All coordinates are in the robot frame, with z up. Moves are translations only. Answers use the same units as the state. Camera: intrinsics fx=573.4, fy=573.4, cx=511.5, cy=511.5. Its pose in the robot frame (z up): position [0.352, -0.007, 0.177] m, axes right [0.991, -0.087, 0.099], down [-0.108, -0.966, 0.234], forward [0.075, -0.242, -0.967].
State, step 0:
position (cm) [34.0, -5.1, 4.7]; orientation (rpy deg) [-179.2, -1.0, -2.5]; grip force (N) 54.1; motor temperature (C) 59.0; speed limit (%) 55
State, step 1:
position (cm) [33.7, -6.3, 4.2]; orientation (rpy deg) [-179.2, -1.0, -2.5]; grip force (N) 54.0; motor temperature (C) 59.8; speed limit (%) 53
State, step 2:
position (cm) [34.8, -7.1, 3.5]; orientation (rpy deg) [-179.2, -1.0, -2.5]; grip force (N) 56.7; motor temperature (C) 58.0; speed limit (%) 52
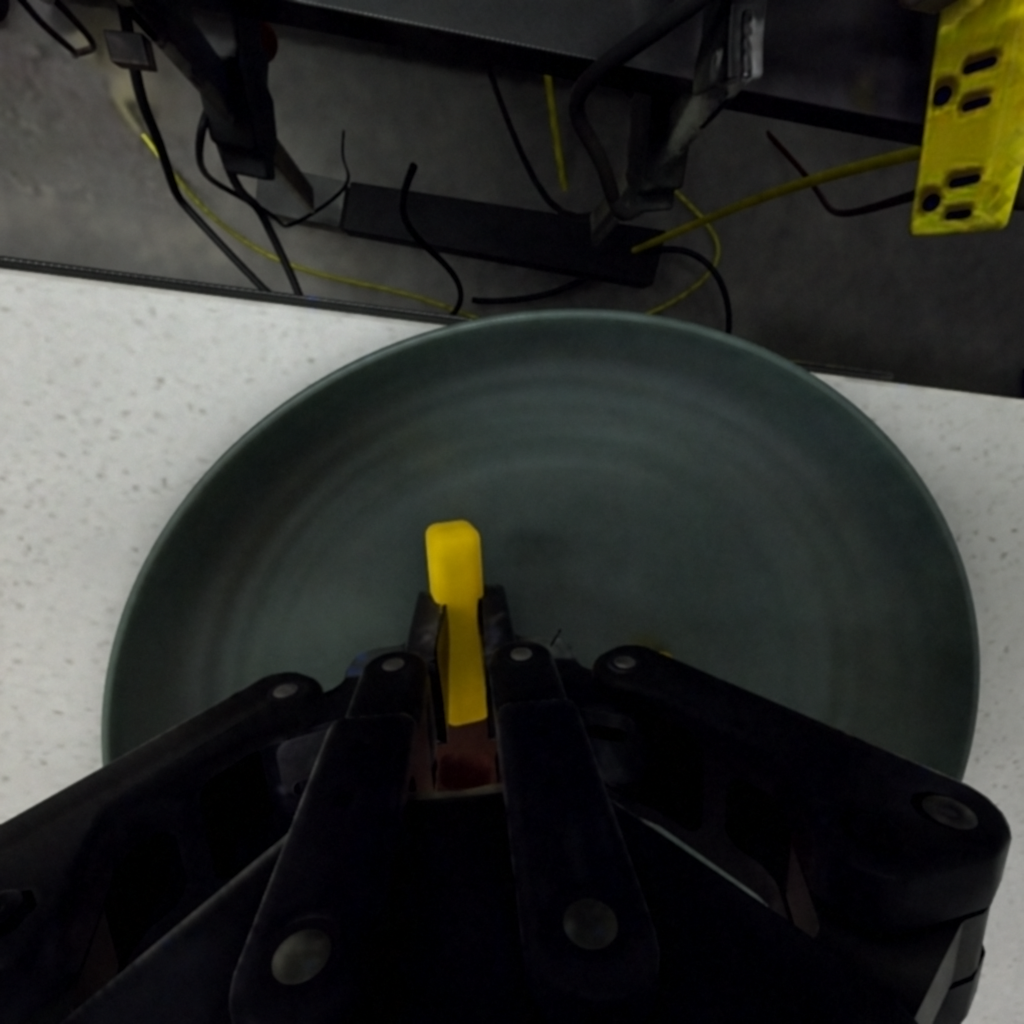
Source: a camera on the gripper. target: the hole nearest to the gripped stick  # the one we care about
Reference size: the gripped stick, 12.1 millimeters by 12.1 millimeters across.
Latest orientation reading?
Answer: [-179.2, -1.0, -2.5]

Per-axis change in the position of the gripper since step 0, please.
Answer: [0.8, -2.0, -1.2]

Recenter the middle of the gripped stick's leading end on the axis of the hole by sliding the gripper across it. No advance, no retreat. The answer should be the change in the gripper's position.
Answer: [0.1, 0.0, 0.5]
